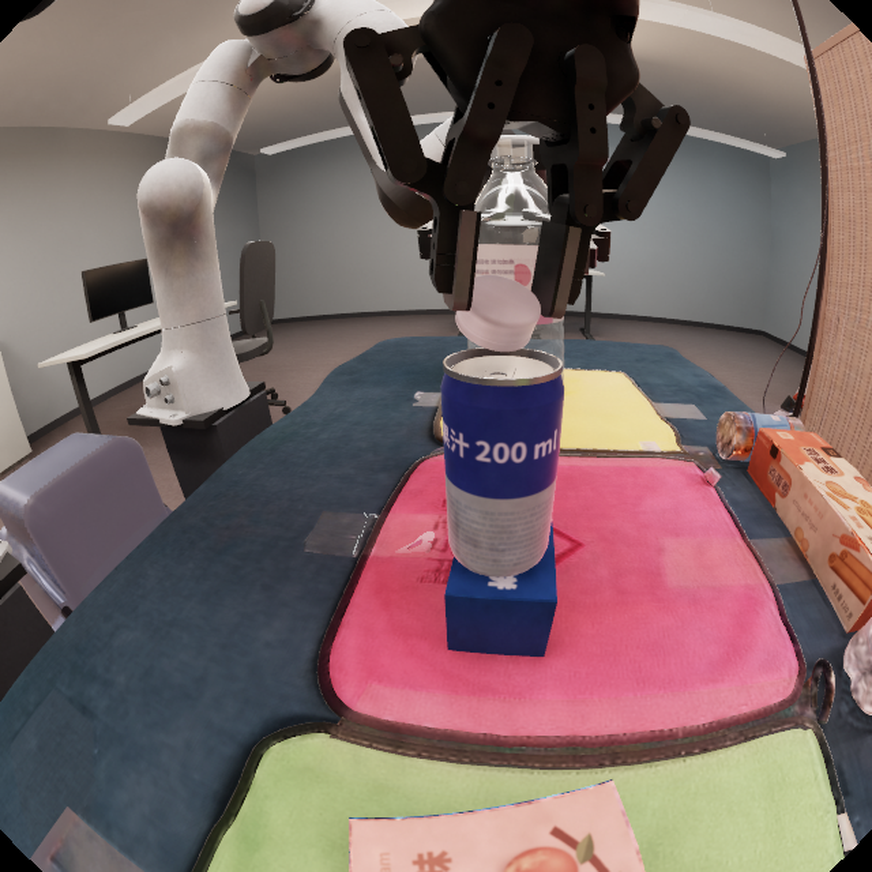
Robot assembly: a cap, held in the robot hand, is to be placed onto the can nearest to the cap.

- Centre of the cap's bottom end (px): (493,324)
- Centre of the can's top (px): (502,366)
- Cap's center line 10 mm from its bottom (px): (500,306)
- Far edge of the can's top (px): (502,353)
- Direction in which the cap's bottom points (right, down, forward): [-0.17, 0.54, 0.82]
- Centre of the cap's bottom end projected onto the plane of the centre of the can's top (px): (493,365)
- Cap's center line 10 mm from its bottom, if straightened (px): (493,300)
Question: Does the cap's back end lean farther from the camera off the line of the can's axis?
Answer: No
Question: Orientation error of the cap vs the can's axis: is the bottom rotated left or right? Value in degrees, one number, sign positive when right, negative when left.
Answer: -16
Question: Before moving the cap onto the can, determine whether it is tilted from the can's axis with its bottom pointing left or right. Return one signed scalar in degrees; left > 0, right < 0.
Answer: 16
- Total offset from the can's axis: 4.0 mm
